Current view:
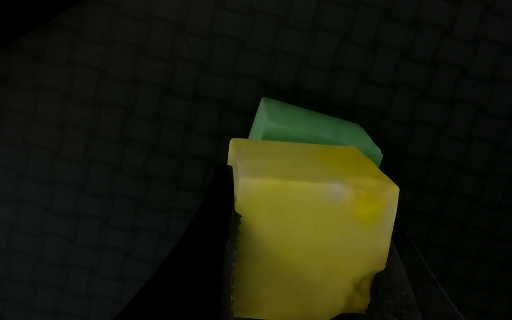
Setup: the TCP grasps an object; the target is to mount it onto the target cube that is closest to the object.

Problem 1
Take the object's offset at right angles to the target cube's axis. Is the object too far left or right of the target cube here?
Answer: left

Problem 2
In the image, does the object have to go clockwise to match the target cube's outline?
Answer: Yes.

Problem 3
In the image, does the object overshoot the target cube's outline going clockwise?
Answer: No.

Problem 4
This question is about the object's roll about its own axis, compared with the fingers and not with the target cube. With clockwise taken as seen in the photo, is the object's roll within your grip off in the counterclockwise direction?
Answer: Yes

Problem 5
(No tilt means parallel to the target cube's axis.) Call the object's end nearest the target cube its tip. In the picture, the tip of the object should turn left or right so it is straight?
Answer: right

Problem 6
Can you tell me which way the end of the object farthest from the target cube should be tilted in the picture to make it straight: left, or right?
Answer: Left
